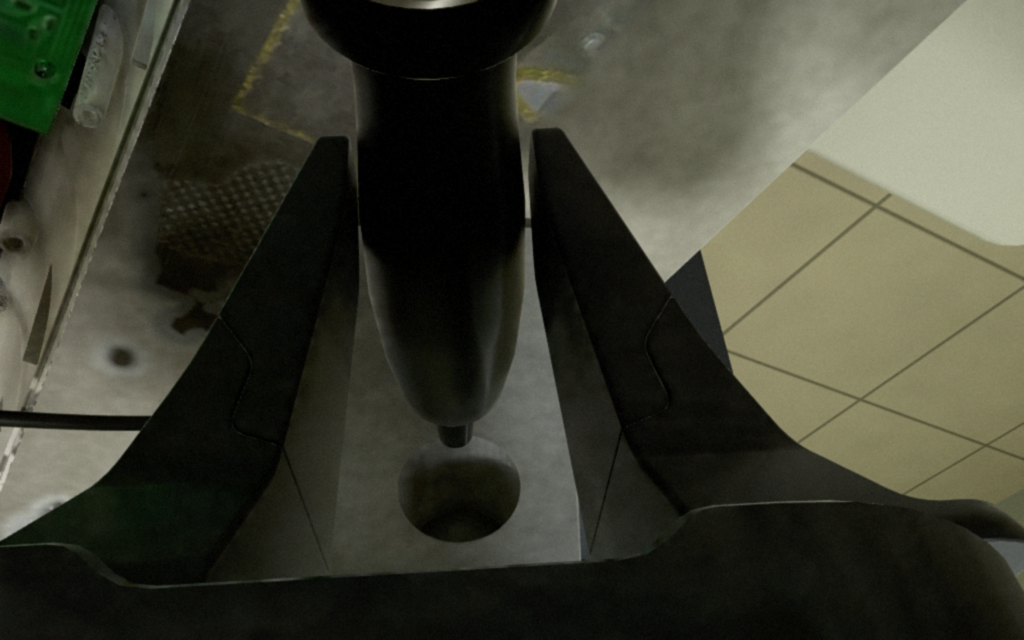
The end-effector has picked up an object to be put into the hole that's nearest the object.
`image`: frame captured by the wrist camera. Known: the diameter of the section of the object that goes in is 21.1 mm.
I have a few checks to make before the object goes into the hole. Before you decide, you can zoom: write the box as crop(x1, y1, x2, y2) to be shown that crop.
crop(140, 10, 670, 540)
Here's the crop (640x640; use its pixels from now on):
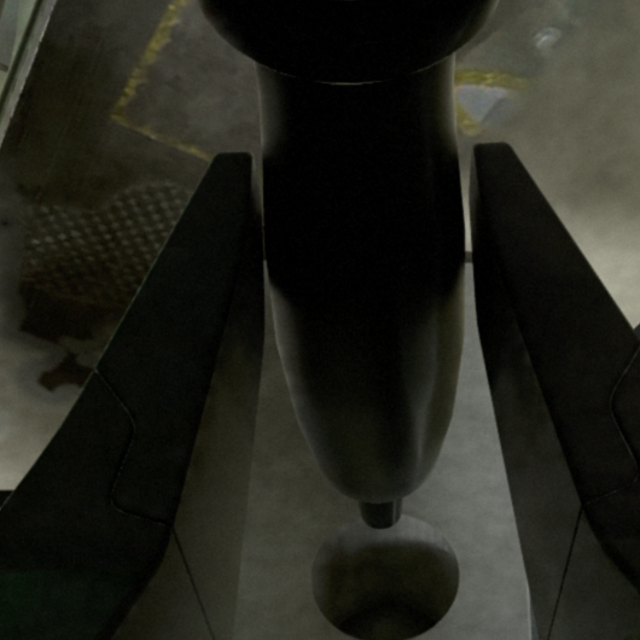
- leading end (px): (381, 509)
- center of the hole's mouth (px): (385, 575)
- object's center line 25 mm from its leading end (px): (377, 447)
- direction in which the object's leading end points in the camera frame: [-0.03, 0.47, 0.88]
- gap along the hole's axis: 19 mm
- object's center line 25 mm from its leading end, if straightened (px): (377, 421)
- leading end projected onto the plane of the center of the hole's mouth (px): (383, 565)

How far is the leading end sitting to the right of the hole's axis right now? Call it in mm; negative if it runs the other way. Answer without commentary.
0

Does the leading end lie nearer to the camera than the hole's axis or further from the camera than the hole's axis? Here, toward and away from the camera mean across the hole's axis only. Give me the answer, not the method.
further

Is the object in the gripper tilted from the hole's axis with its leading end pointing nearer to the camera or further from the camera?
further
